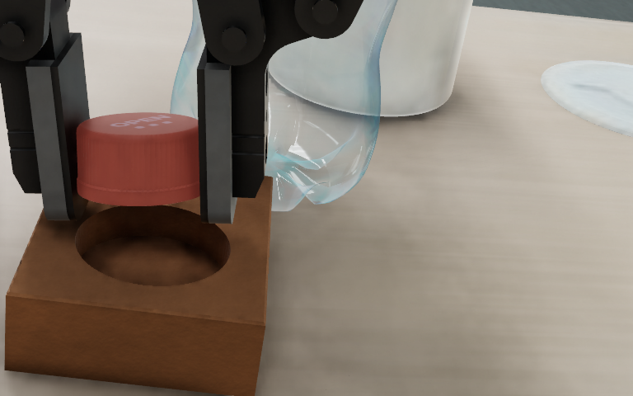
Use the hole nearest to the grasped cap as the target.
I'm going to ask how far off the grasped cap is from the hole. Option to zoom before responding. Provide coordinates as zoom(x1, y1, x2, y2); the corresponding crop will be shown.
zoom(10, 60, 300, 350)
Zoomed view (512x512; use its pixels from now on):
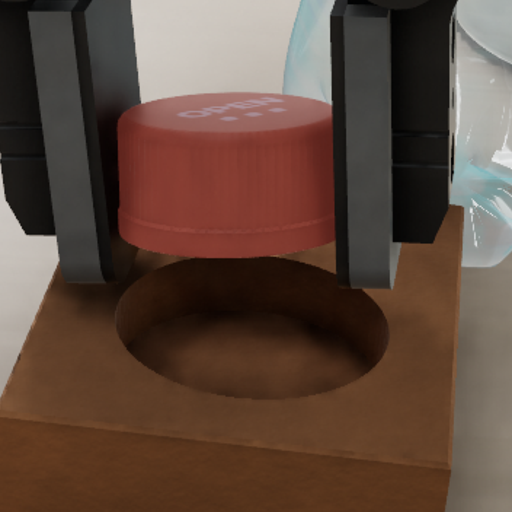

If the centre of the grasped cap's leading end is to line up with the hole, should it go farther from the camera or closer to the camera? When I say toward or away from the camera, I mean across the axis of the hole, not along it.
closer

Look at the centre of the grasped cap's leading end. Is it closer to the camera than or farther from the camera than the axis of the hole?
farther

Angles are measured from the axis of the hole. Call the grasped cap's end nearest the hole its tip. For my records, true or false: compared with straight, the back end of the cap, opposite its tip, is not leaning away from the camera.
False

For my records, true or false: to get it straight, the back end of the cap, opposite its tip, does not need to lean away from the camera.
True

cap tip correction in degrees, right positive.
-6

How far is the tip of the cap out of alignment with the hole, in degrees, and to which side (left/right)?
6 degrees, right
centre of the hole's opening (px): x=253, y=322
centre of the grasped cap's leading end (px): x=235, y=227
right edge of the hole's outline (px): x=389, y=333
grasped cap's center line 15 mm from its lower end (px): x=232, y=111
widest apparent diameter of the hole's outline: 275 px
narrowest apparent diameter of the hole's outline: 144 px
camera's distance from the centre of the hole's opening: 24.6 cm
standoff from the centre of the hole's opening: 11.3 mm
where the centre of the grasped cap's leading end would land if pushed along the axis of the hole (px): x=228, y=304
